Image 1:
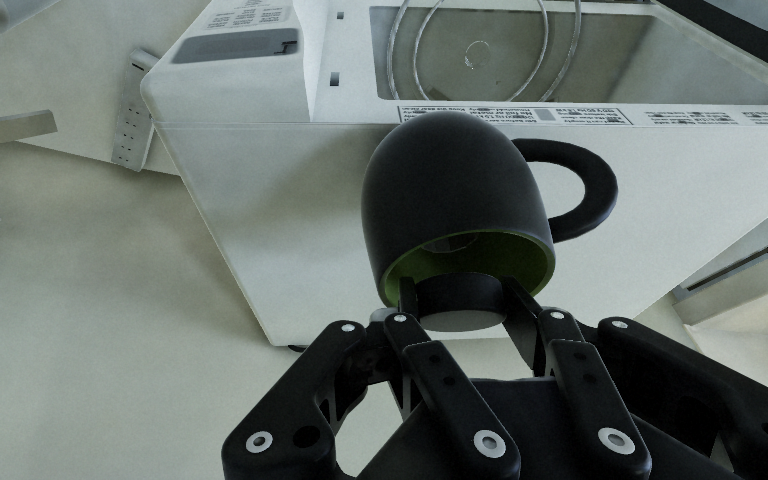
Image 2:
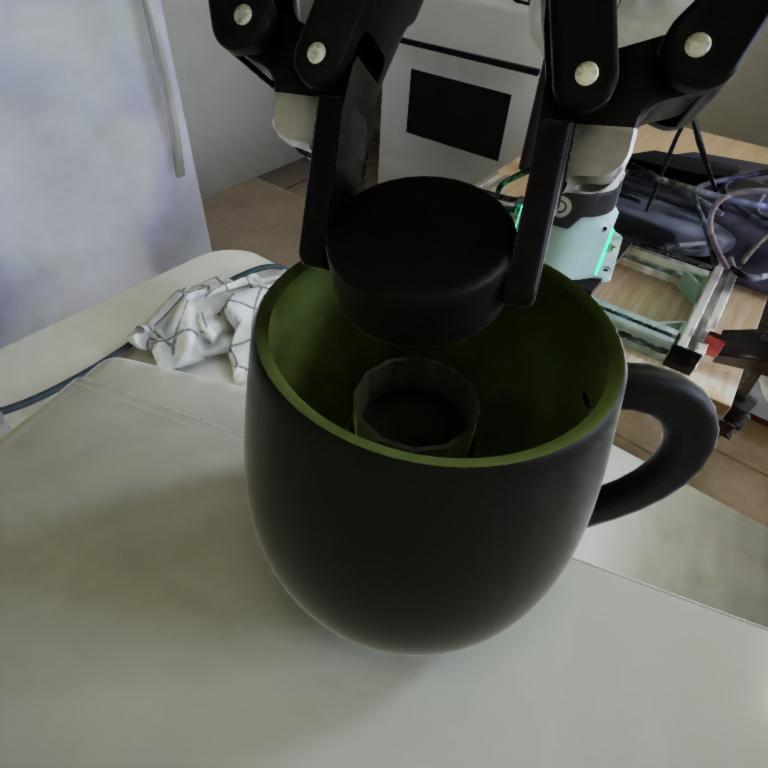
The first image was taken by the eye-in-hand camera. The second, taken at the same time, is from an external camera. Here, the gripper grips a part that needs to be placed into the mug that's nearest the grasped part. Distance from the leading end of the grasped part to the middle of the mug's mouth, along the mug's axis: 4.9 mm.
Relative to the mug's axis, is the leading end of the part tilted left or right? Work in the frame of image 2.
Right
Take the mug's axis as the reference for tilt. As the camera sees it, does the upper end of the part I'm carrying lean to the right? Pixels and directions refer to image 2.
No
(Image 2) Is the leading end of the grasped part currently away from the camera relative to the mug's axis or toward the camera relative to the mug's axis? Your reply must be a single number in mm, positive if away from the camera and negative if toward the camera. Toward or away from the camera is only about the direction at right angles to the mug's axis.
+7.8
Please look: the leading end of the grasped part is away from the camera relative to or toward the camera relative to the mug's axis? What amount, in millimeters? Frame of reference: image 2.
Away, 7.8 mm
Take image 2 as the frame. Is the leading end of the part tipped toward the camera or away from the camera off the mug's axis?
Away
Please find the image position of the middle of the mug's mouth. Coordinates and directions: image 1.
(464, 285)
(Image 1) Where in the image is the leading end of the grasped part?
(455, 287)
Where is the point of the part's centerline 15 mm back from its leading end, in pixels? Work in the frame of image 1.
(458, 318)
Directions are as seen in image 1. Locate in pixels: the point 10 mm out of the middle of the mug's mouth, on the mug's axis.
(468, 302)
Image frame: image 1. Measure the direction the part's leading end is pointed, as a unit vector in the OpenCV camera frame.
[0.00, -0.88, 0.47]
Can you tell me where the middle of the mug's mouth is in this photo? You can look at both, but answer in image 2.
(437, 322)
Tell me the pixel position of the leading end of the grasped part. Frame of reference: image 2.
(420, 284)
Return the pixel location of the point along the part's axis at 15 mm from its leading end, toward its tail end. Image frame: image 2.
(420, 235)
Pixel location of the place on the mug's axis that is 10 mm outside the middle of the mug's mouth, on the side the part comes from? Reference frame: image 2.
(443, 287)
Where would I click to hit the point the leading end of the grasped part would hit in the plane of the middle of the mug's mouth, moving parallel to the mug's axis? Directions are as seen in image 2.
(418, 300)
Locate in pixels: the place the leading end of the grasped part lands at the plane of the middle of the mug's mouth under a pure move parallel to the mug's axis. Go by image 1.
(453, 279)
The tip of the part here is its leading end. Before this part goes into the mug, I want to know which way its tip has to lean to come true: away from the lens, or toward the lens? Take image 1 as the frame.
Away from the lens
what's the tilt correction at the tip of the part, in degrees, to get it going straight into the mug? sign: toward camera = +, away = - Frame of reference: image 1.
-10°
